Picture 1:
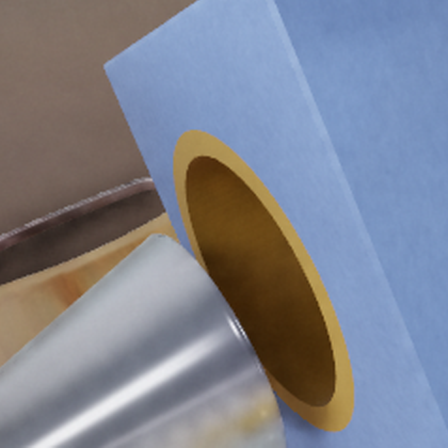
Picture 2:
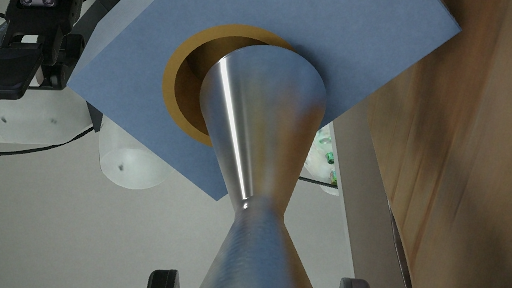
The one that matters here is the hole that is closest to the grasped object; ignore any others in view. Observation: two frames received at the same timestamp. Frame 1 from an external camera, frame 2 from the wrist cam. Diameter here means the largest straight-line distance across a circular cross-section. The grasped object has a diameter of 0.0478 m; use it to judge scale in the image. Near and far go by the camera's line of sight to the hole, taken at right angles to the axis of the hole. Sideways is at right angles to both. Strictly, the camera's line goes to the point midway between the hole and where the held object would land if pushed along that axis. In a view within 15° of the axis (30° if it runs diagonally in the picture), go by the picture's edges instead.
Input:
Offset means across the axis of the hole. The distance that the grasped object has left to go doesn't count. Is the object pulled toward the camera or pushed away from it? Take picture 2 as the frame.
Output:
pulled
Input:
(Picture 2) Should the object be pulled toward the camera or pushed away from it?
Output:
pushed
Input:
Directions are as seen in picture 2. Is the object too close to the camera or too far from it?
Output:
Too close
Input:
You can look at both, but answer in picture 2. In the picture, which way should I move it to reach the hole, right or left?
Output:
left
